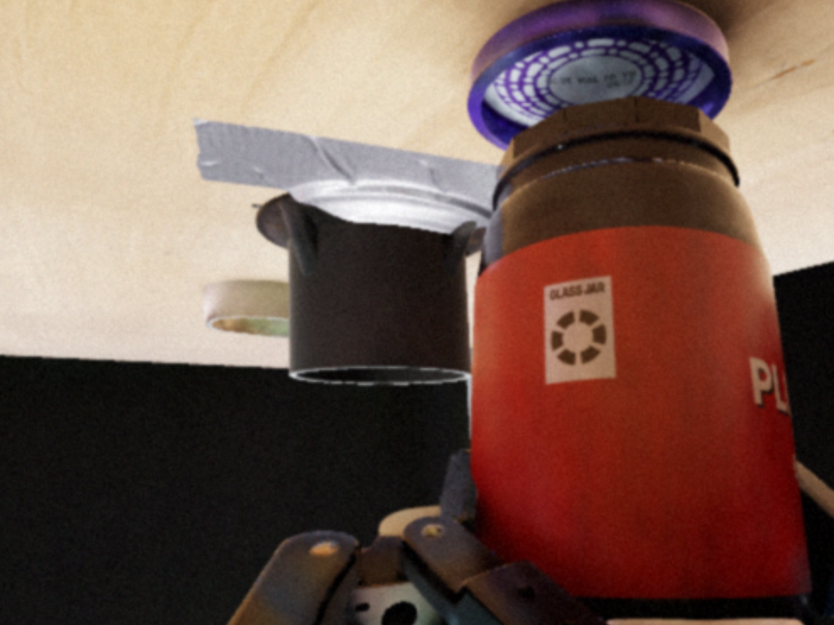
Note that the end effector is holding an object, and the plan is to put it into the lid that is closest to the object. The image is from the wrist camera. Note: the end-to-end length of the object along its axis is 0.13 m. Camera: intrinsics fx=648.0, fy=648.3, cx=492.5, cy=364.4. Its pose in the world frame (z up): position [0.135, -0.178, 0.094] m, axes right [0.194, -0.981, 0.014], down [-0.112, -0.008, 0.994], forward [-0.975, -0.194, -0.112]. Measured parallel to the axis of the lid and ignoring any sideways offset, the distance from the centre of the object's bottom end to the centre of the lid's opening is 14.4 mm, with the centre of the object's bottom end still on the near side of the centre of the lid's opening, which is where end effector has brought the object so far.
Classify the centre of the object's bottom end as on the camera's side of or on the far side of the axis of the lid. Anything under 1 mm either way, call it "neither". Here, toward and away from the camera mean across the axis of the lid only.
Far side
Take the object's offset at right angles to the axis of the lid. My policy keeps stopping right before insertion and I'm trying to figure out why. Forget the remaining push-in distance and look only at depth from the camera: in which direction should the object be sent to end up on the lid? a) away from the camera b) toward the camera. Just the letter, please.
b
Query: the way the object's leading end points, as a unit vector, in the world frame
[-0.15, -0.05, -0.99]
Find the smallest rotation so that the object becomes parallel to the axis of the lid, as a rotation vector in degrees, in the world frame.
[3, -9, 0]
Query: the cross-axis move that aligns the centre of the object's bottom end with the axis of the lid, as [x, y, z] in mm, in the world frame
[3.7, 4.8, 0.0]
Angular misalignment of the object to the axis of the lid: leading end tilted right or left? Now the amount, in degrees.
0.8° left
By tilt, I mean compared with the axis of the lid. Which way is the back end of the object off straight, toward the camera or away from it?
Toward the camera, by 9.2°.
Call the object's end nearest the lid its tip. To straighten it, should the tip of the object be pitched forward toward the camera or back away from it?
The tip should be pitched forward toward the camera.
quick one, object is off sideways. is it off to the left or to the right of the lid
to the right
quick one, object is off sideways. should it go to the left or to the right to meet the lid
to the left
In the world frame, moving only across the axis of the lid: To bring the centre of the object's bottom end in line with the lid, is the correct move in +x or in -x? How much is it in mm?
4 mm +x
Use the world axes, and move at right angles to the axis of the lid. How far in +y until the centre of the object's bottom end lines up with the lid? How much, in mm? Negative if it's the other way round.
5
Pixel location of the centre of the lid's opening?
(595, 108)
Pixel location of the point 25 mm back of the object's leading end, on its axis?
(614, 255)
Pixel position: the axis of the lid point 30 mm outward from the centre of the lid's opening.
(599, 220)
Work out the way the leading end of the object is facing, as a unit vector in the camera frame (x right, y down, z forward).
[0.00, -0.96, 0.27]
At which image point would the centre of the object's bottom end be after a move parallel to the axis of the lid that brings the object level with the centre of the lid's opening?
(607, 116)
